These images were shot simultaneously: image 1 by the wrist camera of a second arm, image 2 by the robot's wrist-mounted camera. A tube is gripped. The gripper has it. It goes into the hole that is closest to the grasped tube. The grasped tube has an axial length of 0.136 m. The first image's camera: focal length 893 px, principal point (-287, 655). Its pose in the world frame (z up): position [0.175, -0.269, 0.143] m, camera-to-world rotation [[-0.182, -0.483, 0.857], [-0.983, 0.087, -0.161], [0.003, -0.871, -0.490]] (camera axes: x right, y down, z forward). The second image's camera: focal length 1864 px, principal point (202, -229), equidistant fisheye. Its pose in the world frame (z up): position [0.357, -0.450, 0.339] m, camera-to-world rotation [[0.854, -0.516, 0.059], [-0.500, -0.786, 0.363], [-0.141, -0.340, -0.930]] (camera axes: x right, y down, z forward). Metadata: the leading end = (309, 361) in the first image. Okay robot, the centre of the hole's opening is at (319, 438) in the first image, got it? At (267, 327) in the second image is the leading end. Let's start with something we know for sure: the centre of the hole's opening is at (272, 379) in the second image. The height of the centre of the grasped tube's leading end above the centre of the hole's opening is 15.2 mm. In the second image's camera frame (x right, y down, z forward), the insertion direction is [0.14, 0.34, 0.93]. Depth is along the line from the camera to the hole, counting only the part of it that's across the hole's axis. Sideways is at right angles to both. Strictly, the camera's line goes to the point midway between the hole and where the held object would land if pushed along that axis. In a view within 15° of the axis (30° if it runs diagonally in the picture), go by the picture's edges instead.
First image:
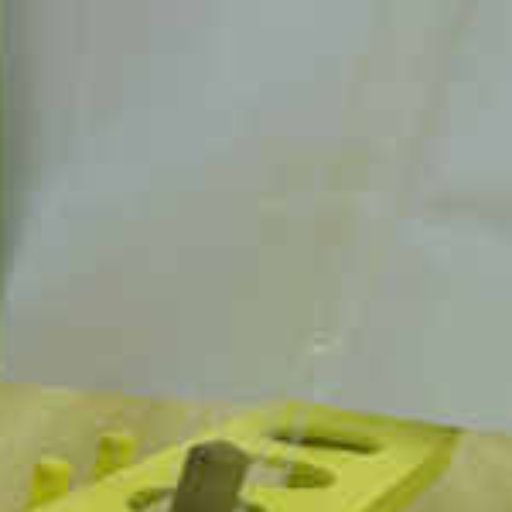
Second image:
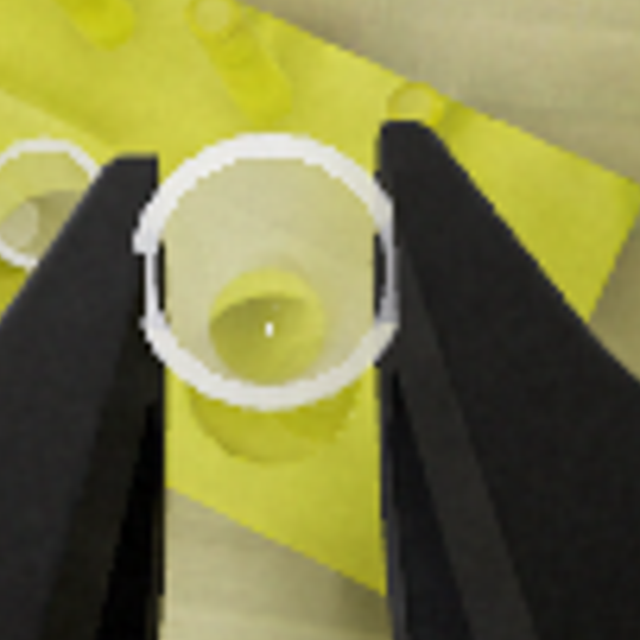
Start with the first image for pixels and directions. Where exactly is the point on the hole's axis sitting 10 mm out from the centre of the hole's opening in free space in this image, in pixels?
(335, 390)
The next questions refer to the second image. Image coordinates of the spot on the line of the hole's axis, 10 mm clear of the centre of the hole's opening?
(264, 377)
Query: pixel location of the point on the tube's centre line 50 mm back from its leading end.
(268, 315)
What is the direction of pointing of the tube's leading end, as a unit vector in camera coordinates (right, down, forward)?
[0.03, 0.31, 0.95]
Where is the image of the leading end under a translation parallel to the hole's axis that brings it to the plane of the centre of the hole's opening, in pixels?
(280, 332)
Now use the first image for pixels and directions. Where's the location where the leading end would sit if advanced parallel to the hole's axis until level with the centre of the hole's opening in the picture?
(285, 434)
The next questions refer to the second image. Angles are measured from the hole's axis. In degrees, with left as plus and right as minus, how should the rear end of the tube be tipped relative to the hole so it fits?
+6°
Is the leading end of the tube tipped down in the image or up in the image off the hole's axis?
Up
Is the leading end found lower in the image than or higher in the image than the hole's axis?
Higher
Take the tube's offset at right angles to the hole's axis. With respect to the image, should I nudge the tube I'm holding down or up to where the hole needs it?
down
